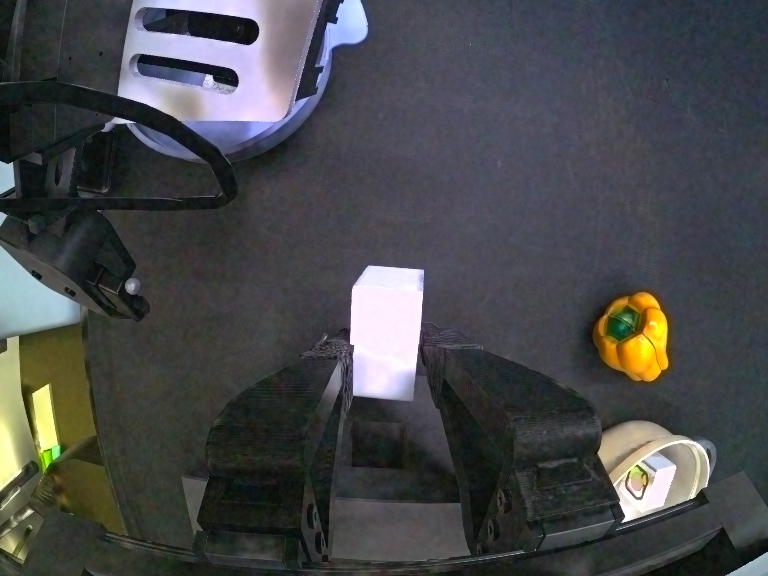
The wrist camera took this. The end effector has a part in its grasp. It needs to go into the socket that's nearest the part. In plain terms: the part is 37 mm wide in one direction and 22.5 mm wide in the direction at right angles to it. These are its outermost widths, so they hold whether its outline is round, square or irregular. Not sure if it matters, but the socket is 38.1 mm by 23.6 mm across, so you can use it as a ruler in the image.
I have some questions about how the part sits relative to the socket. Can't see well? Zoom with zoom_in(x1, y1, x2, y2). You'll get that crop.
zoom_in(230, 160, 560, 490)
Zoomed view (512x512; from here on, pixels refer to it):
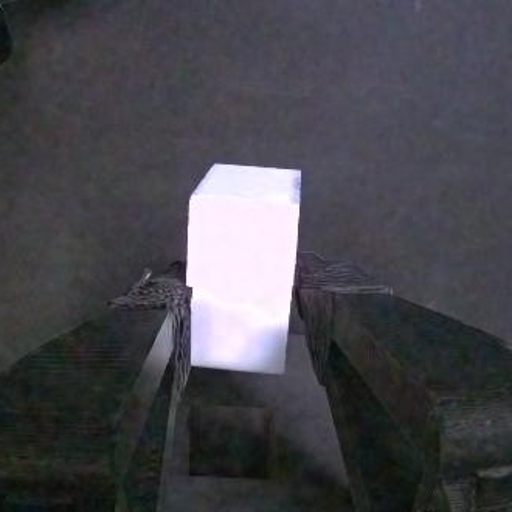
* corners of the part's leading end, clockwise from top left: [208, 302], [288, 309], [283, 378], [184, 368]
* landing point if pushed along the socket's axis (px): [236, 435]
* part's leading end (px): [241, 336]
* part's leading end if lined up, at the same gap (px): [235, 338]
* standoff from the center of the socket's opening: 28 mm
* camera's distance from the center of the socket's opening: 16.2 cm
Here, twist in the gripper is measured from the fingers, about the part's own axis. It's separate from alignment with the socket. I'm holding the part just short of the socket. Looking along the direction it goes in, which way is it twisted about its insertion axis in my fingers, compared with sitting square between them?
Clockwise
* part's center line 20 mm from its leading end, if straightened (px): [246, 256]
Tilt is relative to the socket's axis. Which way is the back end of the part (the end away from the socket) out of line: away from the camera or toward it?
Toward it
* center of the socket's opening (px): [229, 438]
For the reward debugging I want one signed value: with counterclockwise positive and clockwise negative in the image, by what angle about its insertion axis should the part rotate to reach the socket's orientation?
5°
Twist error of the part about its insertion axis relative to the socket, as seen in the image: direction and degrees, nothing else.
clockwise 5°
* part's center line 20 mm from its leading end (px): [246, 260]
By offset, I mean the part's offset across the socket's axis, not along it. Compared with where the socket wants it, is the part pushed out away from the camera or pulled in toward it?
Pushed out
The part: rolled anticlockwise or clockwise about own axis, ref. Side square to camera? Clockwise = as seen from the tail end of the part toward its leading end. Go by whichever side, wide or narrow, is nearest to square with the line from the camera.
clockwise
